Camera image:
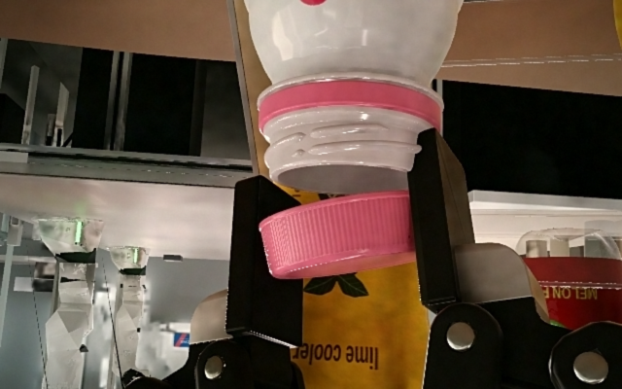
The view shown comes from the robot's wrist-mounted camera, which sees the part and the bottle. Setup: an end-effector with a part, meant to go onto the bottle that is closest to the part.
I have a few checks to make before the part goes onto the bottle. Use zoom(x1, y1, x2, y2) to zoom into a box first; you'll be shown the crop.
zoom(180, 20, 480, 320)
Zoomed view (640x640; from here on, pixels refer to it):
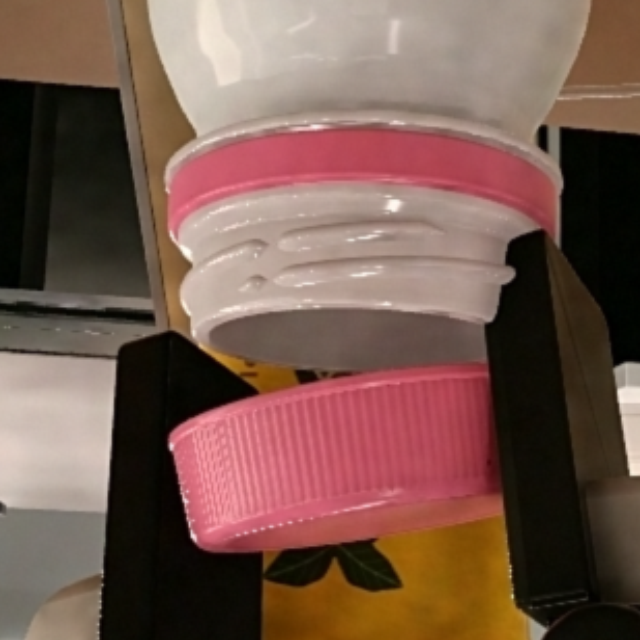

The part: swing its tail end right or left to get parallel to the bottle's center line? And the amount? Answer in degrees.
Left, 10.5°

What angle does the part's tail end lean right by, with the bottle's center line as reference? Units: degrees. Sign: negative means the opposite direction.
10.5

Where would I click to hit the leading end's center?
(360, 413)

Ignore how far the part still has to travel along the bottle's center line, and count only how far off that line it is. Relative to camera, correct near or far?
Near

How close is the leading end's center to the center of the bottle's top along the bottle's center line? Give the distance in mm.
6.5 mm

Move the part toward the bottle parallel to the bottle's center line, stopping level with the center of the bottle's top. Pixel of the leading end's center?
(361, 353)

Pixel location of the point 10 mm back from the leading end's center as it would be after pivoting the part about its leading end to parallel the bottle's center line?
(357, 507)

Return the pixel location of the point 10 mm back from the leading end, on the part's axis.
(375, 506)

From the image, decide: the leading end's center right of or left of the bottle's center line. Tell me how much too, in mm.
Right, 0.6 mm

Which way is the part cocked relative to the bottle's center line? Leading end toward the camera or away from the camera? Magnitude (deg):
Away, 1.5°

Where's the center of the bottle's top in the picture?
(356, 343)
